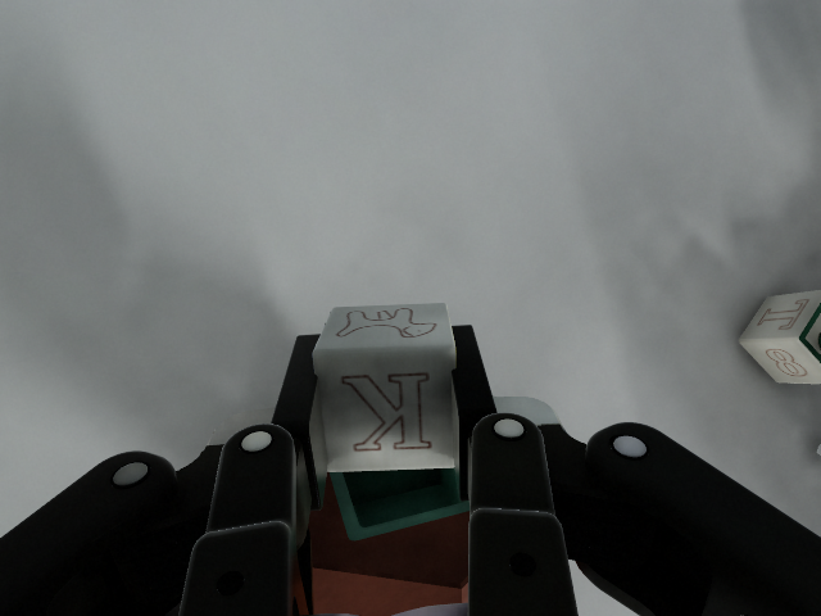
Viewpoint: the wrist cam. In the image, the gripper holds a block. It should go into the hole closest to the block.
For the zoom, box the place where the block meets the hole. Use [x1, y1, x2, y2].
[270, 270, 580, 580]
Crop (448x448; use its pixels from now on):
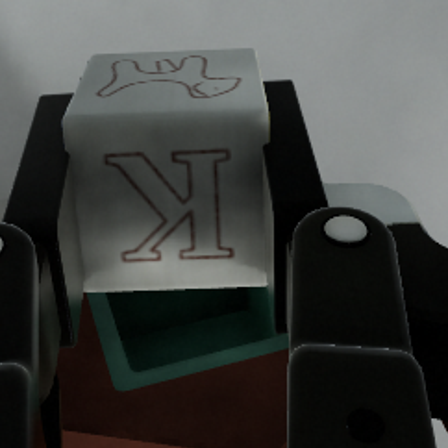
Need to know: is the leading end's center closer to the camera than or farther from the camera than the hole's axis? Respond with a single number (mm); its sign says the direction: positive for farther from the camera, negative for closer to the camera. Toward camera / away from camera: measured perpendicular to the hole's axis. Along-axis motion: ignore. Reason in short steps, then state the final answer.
Leading end at [179, 240], hole at [195, 296]
Gap along the axis ≈ 13.7 mm
Pushed straight in, it lands at [183, 306]
Its miss has a component of 8.9 px closer to the camera
Scale that way ≈ 3.44 px/mm
Offset = 8.9 / 3.44 = 2.6 mm
So: -2.6
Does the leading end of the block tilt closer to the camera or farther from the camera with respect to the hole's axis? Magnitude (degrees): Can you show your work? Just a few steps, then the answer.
If it were straight, the block would be seen about 58° from end-on
It's seen about 58° from end-on
Its back end leans 58 - 58 = 0°
So: 0°
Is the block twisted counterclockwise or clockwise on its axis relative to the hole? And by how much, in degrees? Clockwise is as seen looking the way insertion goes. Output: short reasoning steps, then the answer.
Across its leading end, its midline runs from [92, 243] to [266, 237]
Matched to the hole, that would run from [93, 258] to [260, 223]
So it's rolled about 18° clockwise
So: Clockwise, 18°
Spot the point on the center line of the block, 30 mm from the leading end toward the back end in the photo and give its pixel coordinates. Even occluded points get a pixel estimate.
[169, 79]
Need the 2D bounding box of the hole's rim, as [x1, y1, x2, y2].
[97, 236, 309, 374]
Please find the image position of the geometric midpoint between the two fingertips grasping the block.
[170, 133]
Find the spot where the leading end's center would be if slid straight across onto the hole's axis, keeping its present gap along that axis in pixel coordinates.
[192, 231]
